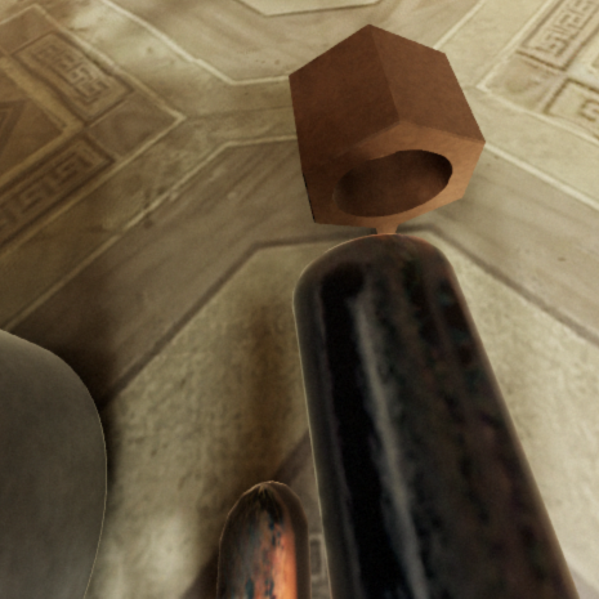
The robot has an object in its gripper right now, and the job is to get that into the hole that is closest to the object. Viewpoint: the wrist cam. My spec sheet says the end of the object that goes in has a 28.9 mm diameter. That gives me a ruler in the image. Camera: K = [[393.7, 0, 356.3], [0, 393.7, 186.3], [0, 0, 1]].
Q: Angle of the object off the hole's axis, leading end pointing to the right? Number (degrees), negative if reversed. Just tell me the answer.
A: -1
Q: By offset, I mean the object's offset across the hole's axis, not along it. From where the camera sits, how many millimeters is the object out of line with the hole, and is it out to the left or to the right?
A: 9.3 mm, to the left
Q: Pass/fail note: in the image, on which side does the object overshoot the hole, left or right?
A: Left
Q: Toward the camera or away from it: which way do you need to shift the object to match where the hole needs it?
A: Away
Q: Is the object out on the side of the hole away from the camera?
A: No
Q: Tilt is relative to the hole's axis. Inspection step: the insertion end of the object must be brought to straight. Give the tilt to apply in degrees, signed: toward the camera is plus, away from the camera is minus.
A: 2°
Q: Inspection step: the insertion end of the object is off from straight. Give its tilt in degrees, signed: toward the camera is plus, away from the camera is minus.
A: -2°
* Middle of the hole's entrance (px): x=393, y=187
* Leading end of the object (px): x=365, y=257
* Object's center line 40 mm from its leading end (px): x=432, y=540
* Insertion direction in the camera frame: [-0.19, -0.83, 0.52]
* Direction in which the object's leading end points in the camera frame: [-0.20, -0.81, 0.55]
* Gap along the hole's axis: 23.6 mm
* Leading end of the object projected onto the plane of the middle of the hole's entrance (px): x=343, y=156
